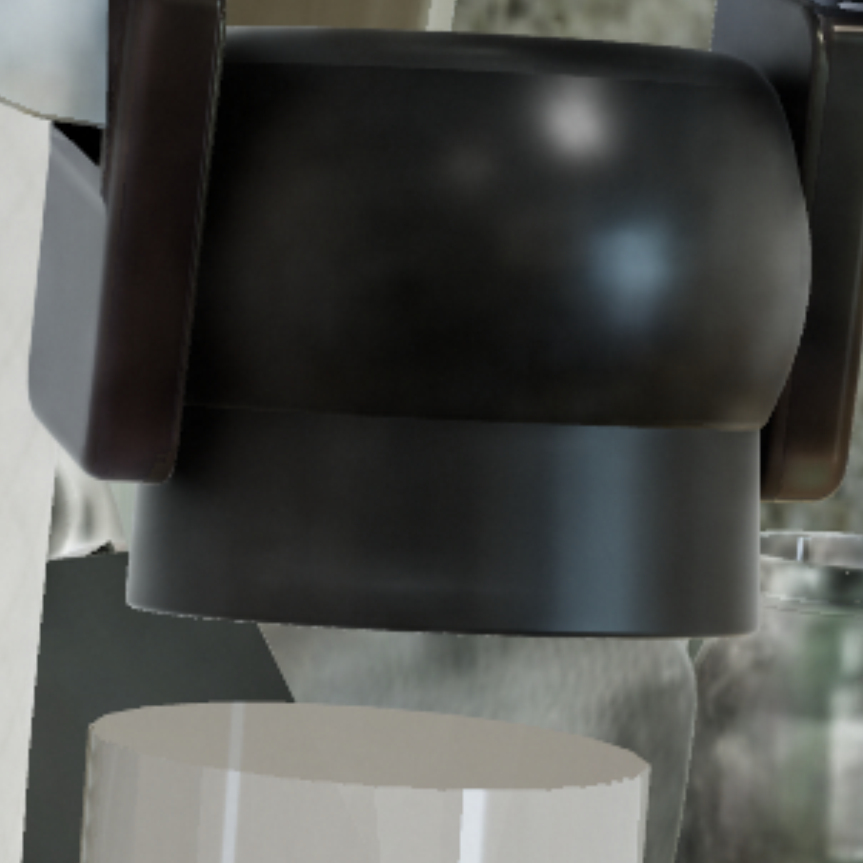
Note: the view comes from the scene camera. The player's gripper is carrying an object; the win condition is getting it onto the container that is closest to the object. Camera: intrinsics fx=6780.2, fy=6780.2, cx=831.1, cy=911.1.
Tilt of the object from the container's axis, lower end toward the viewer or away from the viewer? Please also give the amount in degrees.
Toward, 4°
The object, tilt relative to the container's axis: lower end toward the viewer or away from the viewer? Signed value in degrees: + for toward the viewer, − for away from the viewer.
+4
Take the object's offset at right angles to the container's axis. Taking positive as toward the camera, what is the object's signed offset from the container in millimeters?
-4.0 mm
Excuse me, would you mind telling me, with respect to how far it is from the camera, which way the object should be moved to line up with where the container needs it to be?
Nearer the camera
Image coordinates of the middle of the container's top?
[371, 744]
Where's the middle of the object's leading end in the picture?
[443, 619]
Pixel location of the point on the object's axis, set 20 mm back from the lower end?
[454, 352]
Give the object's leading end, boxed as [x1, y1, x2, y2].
[126, 599, 759, 639]
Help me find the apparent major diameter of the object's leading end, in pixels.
633 px
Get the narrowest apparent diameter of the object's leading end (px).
30 px
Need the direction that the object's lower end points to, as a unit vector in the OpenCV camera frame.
[-0.05, 1.00, 0.09]
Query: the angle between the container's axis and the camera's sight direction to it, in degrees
82°
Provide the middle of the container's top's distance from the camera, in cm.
50.9 cm
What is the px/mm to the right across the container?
13.4
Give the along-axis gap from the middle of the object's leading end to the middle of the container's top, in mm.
9.3 mm
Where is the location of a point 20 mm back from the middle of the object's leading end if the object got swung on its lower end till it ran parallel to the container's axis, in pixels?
[462, 354]
